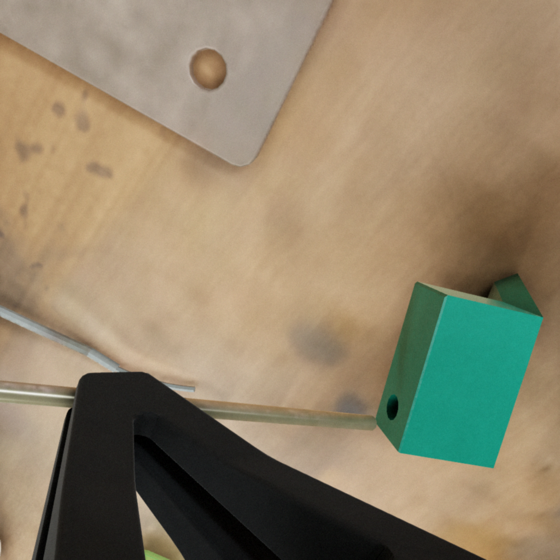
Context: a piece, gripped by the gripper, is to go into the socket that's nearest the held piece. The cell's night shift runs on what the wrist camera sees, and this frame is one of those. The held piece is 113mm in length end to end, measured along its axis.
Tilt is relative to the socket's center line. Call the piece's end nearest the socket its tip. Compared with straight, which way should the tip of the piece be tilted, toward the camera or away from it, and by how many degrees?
Toward the camera, 17°
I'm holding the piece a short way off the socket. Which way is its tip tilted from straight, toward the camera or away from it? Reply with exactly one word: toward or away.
away
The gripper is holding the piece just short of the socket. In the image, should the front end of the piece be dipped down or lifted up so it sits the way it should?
down
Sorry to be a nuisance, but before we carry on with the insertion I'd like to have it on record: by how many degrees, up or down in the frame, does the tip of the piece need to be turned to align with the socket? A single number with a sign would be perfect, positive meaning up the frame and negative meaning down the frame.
-3°
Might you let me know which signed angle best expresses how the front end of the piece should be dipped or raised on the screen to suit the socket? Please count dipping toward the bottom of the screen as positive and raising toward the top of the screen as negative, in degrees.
+3°
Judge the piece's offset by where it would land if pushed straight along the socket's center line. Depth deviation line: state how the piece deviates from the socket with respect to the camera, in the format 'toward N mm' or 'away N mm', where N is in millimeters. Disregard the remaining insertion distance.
toward 2.5 mm
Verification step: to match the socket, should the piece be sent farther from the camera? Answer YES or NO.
YES
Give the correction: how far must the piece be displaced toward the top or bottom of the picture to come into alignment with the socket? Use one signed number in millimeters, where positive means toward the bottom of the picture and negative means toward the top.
-5.1 mm
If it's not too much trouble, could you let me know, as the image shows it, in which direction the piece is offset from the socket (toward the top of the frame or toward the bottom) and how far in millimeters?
Toward the bottom of the frame, 5.1 mm
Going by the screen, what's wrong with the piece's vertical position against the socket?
It's low
